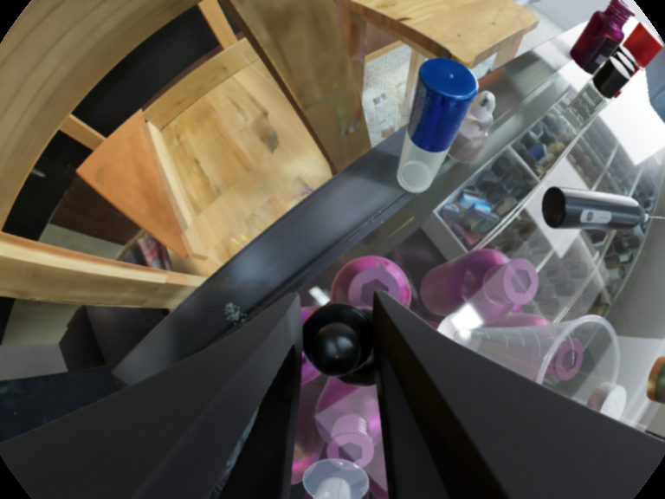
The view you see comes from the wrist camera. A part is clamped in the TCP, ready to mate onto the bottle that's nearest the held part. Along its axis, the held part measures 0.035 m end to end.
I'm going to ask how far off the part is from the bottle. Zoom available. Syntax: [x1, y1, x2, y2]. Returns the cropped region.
[230, 250, 390, 410]
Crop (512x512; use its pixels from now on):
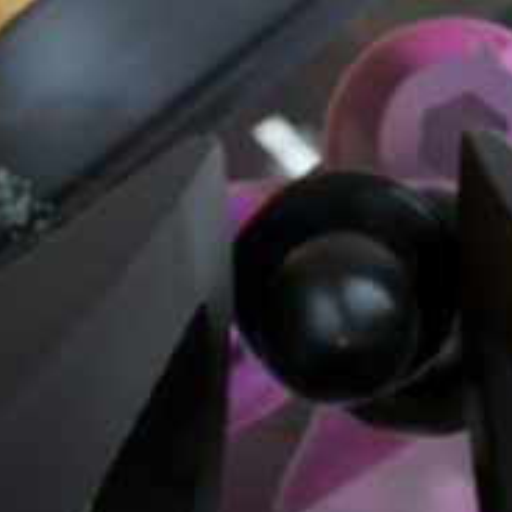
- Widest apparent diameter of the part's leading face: 211 px
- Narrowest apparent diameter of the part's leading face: 204 px
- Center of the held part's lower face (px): (348, 270)
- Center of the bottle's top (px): (421, 357)
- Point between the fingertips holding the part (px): (342, 192)
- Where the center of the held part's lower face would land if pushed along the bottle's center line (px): (351, 266)
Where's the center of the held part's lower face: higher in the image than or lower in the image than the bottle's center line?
Higher
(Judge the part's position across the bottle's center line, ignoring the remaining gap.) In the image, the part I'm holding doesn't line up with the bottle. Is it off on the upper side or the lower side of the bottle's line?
upper
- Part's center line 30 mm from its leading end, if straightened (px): (308, 325)
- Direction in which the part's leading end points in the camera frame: [0.05, 0.17, 0.98]
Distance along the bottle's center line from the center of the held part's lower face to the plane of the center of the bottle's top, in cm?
Can't tell exactly from nearly end-on: probably 0 to 1 cm. A look from the side would settle it.
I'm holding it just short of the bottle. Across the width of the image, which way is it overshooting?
To the left.
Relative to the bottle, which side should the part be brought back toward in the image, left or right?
Right
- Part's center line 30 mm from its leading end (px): (336, 328)
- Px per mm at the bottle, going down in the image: 8.8
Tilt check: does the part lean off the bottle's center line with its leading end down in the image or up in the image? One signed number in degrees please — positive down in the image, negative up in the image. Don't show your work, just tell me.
-0.3
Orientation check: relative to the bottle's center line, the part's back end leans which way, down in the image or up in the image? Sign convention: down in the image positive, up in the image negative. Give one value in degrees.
0.3
